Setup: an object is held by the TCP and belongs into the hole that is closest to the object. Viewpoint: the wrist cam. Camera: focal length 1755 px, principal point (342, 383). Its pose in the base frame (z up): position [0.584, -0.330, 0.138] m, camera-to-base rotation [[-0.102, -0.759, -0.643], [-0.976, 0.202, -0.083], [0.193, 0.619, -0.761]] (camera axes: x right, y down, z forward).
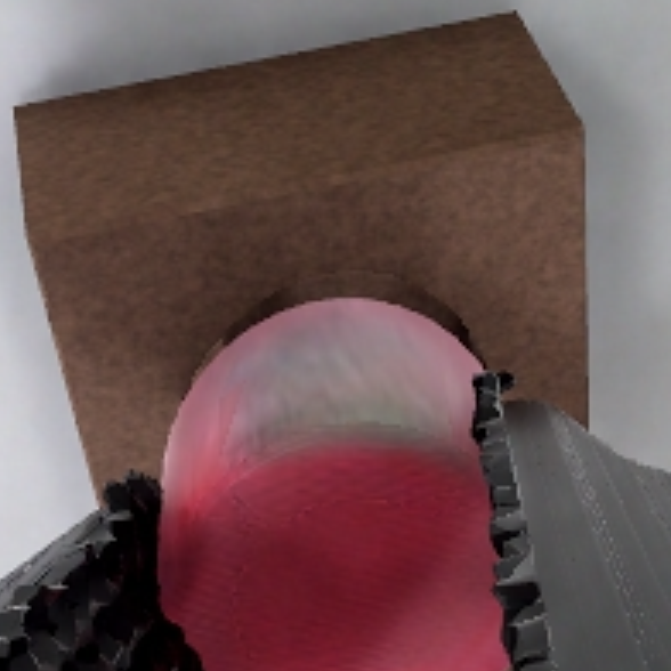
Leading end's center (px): (338, 470)
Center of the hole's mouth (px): (335, 437)
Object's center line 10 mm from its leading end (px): (347, 562)
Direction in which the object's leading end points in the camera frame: [-0.07, -0.65, 0.75]
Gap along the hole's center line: 14.3 mm
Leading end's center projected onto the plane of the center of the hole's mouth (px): (306, 361)
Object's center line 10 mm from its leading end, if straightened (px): (363, 557)

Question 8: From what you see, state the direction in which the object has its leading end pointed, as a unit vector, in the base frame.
[0.02, -0.12, -0.99]

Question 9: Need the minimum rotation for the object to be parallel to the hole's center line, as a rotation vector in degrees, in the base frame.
[7, 1, 0]

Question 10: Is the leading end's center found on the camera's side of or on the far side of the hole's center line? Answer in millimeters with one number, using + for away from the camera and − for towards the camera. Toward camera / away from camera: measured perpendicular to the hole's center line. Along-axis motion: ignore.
-9.4

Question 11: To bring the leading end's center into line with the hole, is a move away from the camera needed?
Yes

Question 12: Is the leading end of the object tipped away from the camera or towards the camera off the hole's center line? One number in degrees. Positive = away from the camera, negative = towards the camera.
-0.3

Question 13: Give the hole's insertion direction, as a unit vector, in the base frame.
[0.00, 0.00, -1.00]

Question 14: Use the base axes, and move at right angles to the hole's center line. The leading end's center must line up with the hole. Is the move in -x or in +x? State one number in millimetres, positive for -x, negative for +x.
9.3
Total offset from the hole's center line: 9.4 mm
